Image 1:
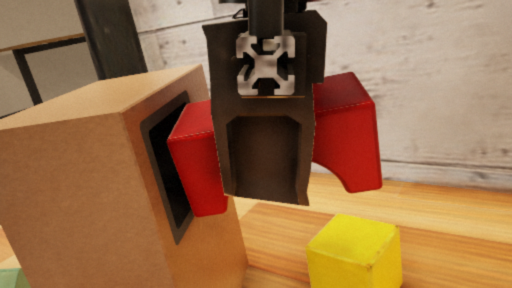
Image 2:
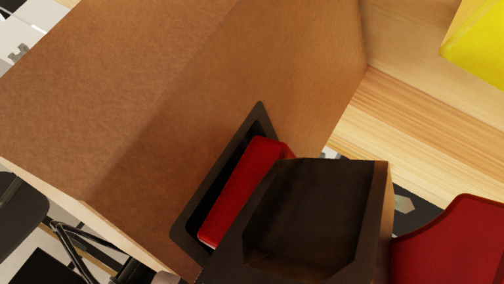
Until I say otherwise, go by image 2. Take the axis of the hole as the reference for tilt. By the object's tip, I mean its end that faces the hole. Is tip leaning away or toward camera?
away
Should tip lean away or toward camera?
toward
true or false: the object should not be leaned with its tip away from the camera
true
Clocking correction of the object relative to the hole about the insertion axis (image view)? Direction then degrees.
CW 7 deg
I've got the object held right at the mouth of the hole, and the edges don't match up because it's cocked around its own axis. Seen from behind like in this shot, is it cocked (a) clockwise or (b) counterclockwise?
b
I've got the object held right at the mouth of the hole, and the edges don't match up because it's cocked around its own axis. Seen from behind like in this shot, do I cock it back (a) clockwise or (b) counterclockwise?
a
